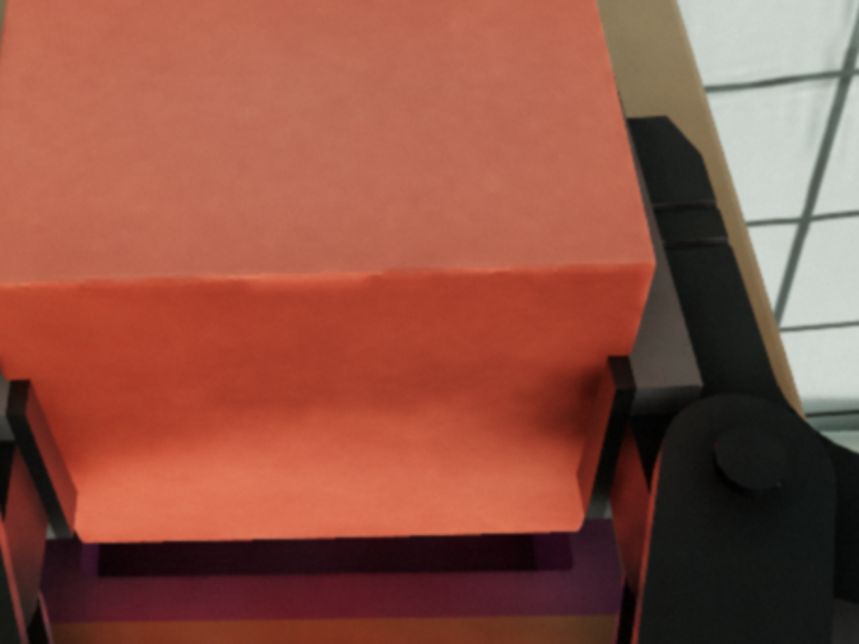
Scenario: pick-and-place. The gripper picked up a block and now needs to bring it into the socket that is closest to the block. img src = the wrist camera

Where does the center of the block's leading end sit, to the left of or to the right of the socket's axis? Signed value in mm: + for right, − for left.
0
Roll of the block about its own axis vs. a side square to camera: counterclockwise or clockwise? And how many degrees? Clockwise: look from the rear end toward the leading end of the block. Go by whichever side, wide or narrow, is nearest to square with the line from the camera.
Clockwise, 2 degrees
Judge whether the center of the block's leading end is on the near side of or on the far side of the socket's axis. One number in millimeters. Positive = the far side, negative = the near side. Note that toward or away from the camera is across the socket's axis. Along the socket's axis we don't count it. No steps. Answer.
1
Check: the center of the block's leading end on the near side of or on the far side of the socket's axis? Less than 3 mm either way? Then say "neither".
neither
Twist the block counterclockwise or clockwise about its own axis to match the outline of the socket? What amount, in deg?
Counterclockwise, 1 degree
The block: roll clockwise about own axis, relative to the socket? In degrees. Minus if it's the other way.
1
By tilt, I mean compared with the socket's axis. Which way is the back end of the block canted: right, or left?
It's canted left.
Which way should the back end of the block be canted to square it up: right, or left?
It should be canted right.
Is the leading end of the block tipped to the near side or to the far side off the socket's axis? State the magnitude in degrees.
Far side, 1 degree
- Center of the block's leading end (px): (318, 333)
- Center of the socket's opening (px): (316, 363)
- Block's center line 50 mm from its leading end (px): (294, 27)
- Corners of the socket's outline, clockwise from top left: (104, 194), (509, 189), (576, 570), (79, 577)
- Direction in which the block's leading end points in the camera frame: [0.09, 0.64, 0.77]
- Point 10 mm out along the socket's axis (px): (320, 318)
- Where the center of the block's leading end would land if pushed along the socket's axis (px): (316, 359)
